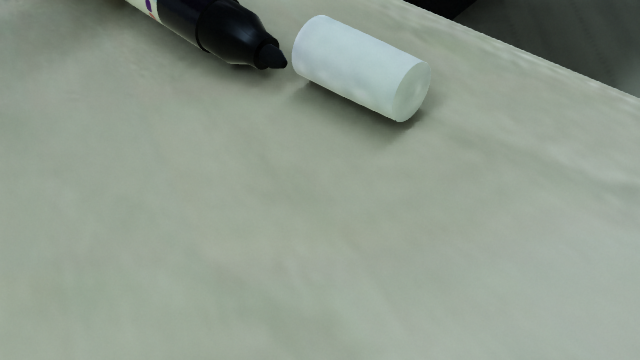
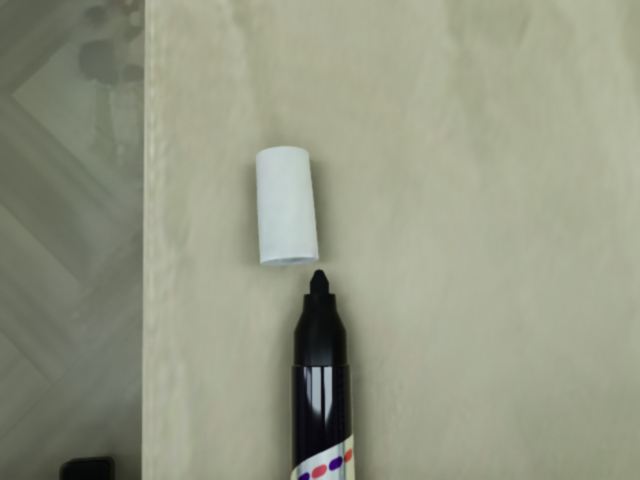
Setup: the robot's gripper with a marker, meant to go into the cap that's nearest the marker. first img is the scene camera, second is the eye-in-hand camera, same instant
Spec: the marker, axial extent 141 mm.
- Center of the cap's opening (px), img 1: (313,45)
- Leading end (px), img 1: (285,65)
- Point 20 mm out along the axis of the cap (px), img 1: (251,16)
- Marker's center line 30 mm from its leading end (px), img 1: (202,14)
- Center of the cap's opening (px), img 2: (289,261)
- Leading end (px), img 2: (319,269)
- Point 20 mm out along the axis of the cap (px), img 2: (295,343)
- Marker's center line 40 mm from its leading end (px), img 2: (321,437)
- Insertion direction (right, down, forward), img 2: [-0.08, -0.98, 0.16]
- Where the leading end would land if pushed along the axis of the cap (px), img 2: (318,260)
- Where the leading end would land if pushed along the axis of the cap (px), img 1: (292,68)
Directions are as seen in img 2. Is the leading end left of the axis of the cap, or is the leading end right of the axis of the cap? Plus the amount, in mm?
Right, 7 mm
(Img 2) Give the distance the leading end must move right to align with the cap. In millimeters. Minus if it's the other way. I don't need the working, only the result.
-7
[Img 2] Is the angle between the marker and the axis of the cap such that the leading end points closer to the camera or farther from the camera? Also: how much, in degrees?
Farther, 1°
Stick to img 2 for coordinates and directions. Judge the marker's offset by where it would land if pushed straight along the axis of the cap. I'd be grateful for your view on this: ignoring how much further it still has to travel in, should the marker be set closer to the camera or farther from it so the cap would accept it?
closer
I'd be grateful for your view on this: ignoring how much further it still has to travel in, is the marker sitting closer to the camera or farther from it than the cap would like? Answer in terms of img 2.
farther
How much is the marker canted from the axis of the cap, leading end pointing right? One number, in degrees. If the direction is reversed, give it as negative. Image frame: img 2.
+4
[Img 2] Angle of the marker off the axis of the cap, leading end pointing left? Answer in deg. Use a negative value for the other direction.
-4
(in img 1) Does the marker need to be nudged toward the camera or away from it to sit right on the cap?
Away from it
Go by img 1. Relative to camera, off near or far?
Near
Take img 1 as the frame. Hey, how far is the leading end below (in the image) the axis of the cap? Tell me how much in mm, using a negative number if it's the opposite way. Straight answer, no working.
+7
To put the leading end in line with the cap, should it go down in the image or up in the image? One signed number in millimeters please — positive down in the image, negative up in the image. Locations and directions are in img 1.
-7
